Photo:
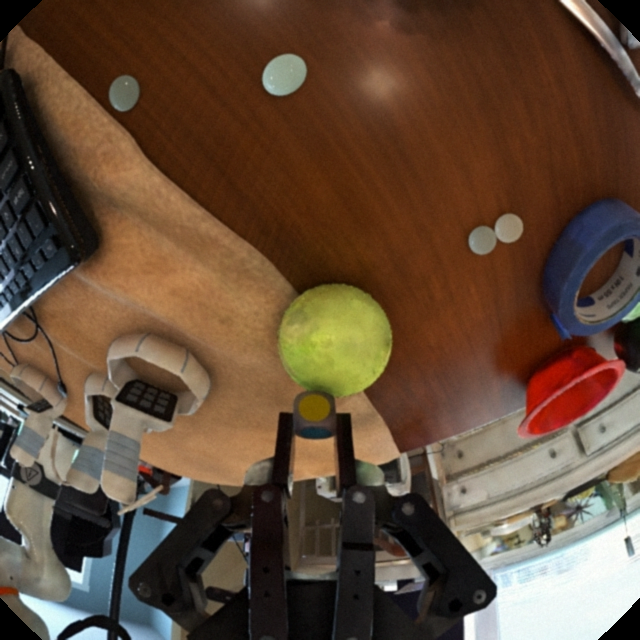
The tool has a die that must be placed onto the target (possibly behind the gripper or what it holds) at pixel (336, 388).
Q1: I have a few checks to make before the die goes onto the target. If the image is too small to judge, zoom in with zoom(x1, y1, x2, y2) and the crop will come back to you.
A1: zoom(240, 350, 380, 490)
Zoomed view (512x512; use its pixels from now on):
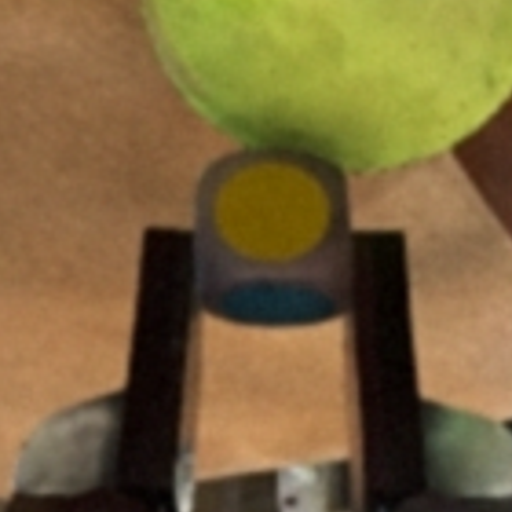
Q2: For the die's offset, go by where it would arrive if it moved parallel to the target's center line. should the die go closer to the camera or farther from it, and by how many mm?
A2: closer to the camera, 5 mm
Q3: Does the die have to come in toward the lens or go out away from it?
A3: in
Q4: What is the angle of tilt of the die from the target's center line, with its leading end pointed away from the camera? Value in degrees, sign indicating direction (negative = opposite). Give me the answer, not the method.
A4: -3
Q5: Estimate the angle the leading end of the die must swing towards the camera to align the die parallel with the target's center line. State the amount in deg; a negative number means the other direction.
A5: -3
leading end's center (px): (273, 178)
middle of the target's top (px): (353, 139)
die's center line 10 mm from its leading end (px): (273, 243)
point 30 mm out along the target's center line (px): (360, 341)
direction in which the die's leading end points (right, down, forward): [0.00, -0.73, 0.69]
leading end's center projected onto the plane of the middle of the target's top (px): (274, 160)
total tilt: 3 degrees
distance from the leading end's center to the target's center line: 12 mm
